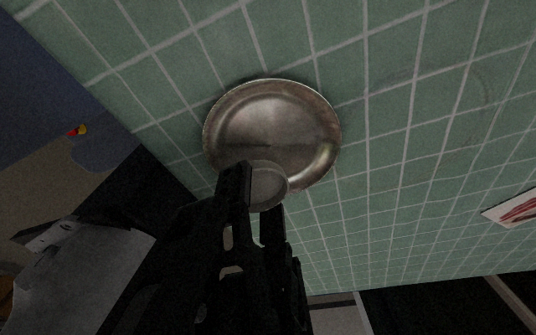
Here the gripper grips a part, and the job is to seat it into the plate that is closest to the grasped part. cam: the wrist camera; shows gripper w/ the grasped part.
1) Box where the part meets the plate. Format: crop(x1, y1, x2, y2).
crop(140, 50, 420, 330)
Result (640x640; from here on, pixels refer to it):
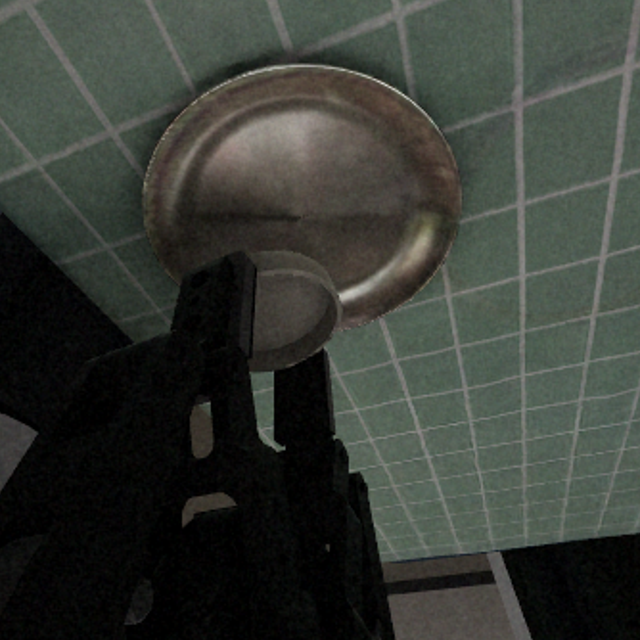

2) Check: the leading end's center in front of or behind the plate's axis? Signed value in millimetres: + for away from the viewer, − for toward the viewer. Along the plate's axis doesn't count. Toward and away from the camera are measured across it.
+6.6

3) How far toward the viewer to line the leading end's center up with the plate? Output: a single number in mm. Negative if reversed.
+6.6

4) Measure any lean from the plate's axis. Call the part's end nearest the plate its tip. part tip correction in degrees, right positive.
13

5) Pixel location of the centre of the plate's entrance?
(299, 234)

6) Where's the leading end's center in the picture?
(267, 305)

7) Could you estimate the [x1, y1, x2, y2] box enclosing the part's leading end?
[197, 249, 332, 351]

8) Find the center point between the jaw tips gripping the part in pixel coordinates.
(266, 320)

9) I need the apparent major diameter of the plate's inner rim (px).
306

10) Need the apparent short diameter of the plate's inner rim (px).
260

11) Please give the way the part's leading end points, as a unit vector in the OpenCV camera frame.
[-0.23, -0.62, 0.75]

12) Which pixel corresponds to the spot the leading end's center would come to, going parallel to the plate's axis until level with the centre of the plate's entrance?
(270, 245)
